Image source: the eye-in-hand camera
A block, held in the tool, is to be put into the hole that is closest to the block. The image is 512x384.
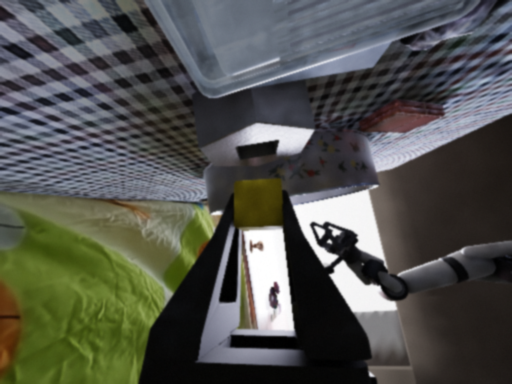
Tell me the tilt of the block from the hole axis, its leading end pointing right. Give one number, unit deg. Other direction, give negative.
+7
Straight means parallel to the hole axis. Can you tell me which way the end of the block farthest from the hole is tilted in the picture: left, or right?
Left
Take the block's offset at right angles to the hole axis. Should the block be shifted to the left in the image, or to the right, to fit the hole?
It should be shifted to the right.
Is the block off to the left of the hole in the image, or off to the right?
It's off to the left.
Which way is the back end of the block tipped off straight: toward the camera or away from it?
The back end is tipped toward the camera.
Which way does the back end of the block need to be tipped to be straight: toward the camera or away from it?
The back end needs to be tipped away from the camera.
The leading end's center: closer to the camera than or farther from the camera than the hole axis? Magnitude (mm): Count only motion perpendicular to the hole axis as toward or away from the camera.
closer, 18.4 mm
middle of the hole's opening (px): (257, 150)
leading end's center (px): (259, 185)
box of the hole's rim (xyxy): [235, 139, 279, 159]
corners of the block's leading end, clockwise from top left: (233, 180), (281, 177), (280, 190), (242, 192)
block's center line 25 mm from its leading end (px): (260, 225)
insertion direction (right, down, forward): [-0.16, -0.98, 0.13]
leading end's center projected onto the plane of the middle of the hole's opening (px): (252, 142)
